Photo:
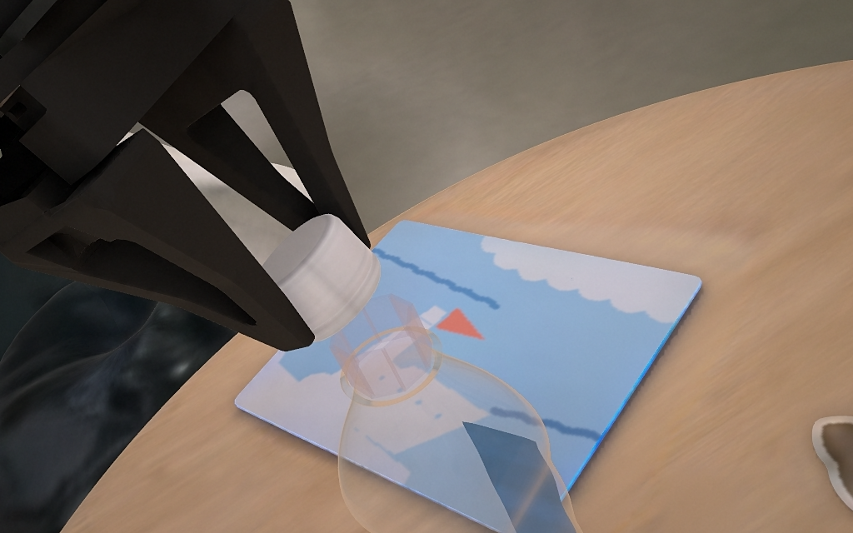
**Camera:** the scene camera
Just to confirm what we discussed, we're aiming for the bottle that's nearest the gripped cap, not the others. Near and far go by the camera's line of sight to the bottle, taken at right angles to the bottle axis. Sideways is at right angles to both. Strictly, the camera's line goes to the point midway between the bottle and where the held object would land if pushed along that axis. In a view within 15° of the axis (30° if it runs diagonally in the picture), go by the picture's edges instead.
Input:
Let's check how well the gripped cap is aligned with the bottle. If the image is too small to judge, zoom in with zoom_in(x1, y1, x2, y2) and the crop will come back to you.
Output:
zoom_in(250, 180, 480, 410)
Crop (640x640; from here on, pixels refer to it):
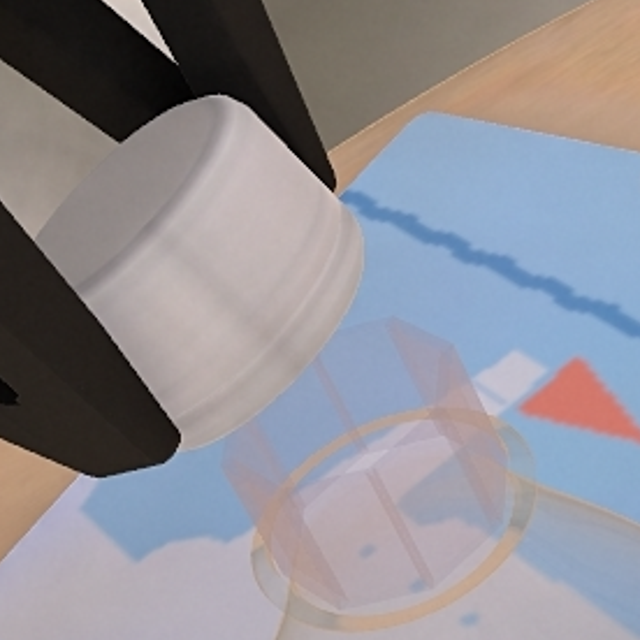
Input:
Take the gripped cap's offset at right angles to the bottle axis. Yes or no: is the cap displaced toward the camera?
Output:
No
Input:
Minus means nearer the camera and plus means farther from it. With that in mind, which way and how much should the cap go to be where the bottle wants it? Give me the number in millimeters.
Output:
-3.6 mm
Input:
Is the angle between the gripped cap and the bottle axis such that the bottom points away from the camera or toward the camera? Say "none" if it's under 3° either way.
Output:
toward
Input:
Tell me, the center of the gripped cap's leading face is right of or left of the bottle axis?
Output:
left
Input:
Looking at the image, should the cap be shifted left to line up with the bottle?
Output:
No
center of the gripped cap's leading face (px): (260, 342)
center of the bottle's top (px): (337, 404)
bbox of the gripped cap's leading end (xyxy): [149, 228, 373, 461]
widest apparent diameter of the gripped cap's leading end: 304 px
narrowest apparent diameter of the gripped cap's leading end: 108 px
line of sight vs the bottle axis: 54°
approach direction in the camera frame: [0.34, 0.75, 0.56]
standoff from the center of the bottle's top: 9.1 mm
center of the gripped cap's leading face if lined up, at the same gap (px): (303, 341)
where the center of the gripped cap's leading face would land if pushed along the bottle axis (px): (294, 404)
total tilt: 21°
